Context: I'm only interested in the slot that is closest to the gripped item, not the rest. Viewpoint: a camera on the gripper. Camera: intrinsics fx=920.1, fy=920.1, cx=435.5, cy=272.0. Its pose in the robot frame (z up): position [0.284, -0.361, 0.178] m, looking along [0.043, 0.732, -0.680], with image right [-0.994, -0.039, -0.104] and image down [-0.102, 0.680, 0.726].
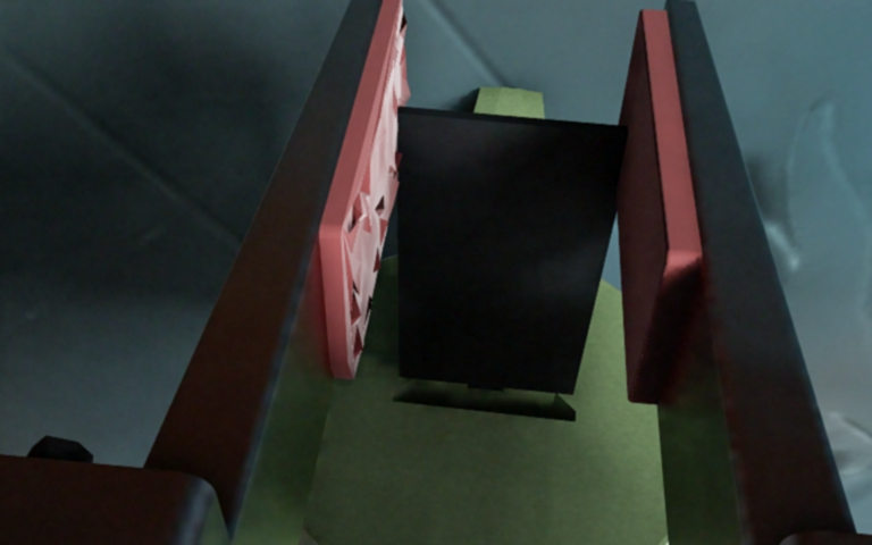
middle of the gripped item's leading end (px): (485, 385)
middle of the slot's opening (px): (484, 397)
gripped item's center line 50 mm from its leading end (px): (510, 159)

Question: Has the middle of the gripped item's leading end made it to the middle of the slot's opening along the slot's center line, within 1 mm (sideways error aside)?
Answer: yes
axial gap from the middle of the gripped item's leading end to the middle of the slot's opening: 0 mm
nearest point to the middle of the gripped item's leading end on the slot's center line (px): (484, 397)
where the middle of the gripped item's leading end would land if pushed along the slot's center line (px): (485, 385)
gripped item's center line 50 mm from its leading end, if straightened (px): (515, 155)

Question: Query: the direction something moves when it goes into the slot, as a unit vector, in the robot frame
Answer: [0.00, 1.00, 0.00]

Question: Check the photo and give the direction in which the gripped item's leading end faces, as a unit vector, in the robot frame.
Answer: [-0.01, 1.00, -0.02]

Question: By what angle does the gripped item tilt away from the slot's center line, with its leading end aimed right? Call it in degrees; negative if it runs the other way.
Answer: 1

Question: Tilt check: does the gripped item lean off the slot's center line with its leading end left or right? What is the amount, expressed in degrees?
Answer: right, 1 degree

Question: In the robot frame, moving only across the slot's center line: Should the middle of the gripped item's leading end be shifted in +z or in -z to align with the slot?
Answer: +z

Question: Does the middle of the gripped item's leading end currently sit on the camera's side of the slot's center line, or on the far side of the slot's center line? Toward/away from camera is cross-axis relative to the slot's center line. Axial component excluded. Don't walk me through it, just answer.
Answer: far side

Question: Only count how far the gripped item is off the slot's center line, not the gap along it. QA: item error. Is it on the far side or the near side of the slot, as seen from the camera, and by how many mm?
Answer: Far side, 2 mm

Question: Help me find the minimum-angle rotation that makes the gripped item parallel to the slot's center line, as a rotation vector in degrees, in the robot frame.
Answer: [1, 0, -1]

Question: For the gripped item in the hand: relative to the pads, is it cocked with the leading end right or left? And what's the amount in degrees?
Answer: left, 1 degree

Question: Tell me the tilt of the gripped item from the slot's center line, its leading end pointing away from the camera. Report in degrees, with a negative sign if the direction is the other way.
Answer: 1

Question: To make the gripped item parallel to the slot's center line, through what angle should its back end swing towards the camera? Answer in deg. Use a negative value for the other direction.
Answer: -1
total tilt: 1 degree
